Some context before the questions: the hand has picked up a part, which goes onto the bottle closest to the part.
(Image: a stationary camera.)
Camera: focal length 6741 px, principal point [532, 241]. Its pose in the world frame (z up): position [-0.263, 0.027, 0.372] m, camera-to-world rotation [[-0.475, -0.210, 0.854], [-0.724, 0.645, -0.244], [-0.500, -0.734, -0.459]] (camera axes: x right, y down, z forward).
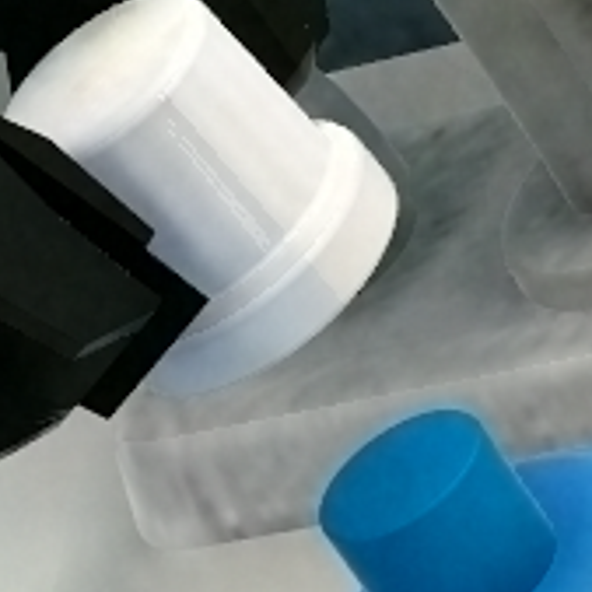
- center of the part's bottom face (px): [269, 283]
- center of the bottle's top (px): [398, 472]
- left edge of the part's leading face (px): [144, 384]
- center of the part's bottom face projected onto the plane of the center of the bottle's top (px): [399, 467]

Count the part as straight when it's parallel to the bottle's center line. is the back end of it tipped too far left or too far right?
left

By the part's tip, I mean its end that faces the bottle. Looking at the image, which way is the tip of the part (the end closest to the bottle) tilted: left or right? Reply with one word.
right

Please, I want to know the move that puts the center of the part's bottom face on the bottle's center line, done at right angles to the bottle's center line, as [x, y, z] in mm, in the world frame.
[-0.5, 0.4, 0.0]

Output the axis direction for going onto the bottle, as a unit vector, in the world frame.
[0.00, 0.00, -1.00]
